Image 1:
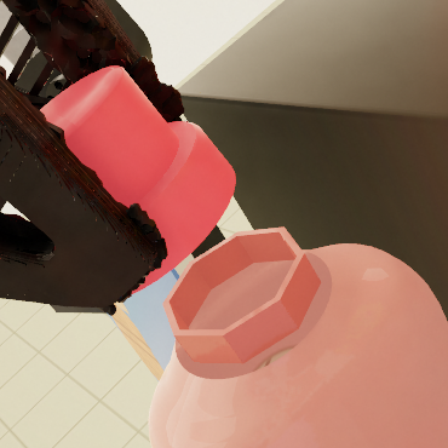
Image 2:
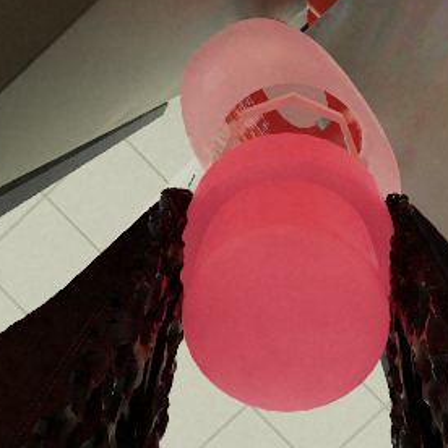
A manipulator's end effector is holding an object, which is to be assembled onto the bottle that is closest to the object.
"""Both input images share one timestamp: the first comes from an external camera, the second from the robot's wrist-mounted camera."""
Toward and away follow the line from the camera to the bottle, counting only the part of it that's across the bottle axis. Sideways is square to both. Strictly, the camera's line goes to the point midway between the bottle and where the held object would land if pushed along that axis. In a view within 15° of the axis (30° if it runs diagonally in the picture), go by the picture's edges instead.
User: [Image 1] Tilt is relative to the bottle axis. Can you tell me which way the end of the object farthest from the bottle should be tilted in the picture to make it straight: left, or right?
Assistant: Right
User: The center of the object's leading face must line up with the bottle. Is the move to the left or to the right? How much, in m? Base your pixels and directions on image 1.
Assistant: right, 0.0066 m
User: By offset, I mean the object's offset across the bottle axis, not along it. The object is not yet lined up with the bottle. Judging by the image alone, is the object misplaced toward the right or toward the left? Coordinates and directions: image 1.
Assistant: Toward the left
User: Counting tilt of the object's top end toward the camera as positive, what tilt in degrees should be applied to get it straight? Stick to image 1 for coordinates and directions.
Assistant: 3°
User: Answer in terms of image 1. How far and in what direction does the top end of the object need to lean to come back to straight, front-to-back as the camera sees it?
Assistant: 3° toward the camera
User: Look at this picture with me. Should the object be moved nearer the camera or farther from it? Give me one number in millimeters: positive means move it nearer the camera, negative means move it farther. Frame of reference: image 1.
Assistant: +3.6 mm
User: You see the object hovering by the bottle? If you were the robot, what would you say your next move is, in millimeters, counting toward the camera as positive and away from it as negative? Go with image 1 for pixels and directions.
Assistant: +3.6 mm
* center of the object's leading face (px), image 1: (153, 228)
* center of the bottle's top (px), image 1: (231, 278)
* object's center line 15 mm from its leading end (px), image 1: (101, 168)
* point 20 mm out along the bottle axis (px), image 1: (178, 199)
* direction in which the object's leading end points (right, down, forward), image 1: [0.55, 0.68, 0.48]
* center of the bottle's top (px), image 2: (290, 168)
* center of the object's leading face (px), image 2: (287, 231)
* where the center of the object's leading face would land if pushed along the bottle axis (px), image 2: (287, 204)
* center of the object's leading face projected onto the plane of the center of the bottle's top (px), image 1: (197, 289)
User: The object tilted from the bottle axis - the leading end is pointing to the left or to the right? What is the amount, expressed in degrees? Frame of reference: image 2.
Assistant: right, 1°
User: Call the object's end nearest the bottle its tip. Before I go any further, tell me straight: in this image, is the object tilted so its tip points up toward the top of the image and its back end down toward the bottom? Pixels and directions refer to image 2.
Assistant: Yes
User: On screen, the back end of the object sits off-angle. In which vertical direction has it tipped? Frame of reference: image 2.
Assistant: Down
